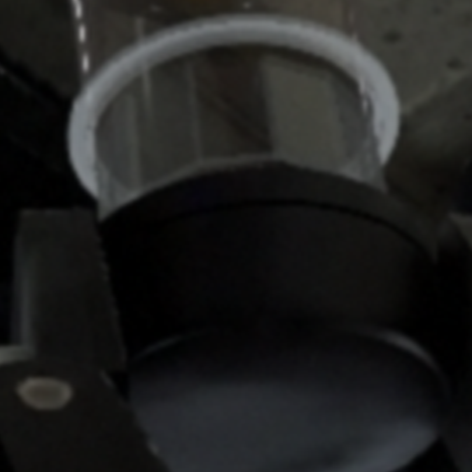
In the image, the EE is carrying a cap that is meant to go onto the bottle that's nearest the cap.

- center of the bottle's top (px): [245, 245]
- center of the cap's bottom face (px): [246, 273]
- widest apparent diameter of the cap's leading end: 366 px
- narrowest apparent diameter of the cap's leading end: 202 px
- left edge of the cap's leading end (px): [66, 294]
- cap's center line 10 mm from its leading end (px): [257, 354]
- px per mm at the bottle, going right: 9.0
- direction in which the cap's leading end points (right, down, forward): [-0.01, -0.75, 0.66]
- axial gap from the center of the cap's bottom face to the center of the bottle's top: 8.5 mm
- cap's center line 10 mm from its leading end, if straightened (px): [256, 352]
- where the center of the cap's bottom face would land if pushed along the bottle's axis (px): [238, 210]
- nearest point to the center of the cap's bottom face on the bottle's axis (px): [253, 308]
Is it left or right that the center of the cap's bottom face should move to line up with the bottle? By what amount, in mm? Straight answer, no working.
0.3 mm right
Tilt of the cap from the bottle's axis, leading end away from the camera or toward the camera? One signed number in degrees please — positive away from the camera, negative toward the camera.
-1.5
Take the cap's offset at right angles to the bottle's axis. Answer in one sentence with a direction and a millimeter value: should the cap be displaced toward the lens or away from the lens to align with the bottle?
It should be displaced 6.6 mm away from the lens.
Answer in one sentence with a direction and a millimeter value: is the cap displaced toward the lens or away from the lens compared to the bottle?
It is displaced 6.6 mm toward the lens.
